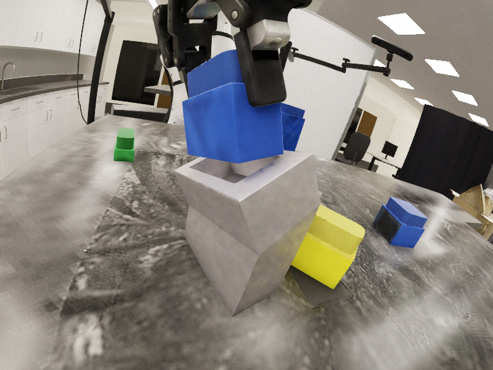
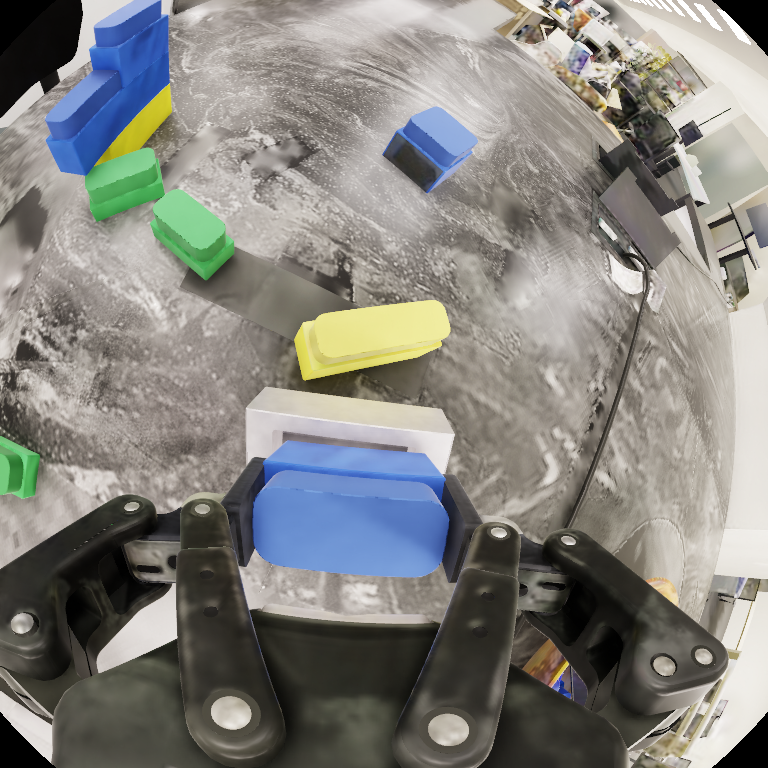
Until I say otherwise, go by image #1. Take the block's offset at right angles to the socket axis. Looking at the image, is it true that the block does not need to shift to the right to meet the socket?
Yes

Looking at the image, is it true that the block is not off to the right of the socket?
No

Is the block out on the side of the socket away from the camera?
No

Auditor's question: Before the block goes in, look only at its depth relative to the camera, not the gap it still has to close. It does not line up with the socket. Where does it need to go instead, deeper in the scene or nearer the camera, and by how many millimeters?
Deeper in the scene, 5.7 mm

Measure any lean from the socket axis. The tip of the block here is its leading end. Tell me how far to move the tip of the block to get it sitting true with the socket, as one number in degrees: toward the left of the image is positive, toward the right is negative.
-14°

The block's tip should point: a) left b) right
b

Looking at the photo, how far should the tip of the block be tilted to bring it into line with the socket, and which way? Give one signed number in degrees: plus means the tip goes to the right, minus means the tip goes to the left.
14°

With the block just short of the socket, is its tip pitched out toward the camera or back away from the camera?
Out toward the camera

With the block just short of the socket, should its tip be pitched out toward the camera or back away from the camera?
Back away from the camera
